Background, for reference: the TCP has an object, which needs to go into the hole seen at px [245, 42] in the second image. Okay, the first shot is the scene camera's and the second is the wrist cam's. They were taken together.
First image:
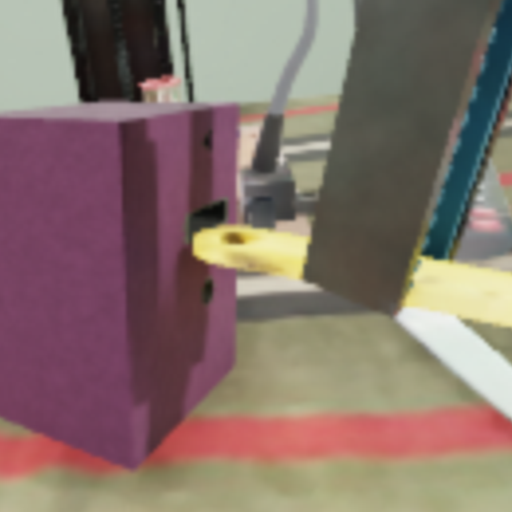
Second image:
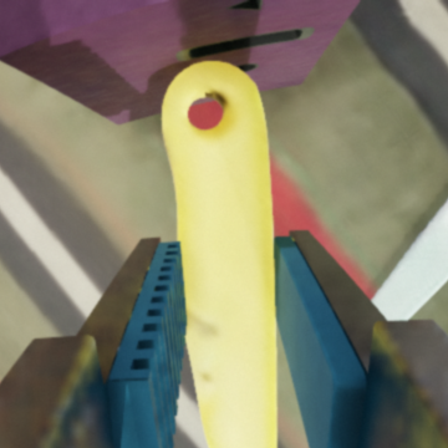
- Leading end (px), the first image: (199, 238)
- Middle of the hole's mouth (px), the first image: (208, 218)
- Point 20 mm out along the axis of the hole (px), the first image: (289, 228)
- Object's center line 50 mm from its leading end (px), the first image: (432, 283)
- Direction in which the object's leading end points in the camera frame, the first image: [-0.77, -0.16, 0.62]
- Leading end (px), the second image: (207, 62)
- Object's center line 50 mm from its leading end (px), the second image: (232, 323)
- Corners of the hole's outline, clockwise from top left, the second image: (187, 50), (304, 28), (299, 38), (189, 59)
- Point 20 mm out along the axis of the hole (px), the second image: (271, 146)
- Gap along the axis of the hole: 1.4 mm
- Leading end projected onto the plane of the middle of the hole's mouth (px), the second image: (206, 55)
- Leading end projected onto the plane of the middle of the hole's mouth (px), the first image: (194, 237)

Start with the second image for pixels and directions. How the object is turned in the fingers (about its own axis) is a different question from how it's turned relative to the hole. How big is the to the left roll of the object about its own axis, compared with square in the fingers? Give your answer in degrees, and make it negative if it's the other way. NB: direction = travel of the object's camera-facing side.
1

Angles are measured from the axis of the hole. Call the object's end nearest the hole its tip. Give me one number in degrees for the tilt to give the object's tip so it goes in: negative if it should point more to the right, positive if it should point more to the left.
+8°

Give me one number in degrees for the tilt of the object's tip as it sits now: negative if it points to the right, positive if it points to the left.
-8°

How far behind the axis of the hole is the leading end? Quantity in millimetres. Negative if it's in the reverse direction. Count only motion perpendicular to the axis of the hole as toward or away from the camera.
2.3

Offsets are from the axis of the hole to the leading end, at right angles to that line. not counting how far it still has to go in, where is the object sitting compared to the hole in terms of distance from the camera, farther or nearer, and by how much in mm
farther, 2.3 mm

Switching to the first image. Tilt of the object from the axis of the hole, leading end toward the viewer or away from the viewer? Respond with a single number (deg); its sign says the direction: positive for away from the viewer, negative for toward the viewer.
7

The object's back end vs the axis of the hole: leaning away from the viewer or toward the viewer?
Toward
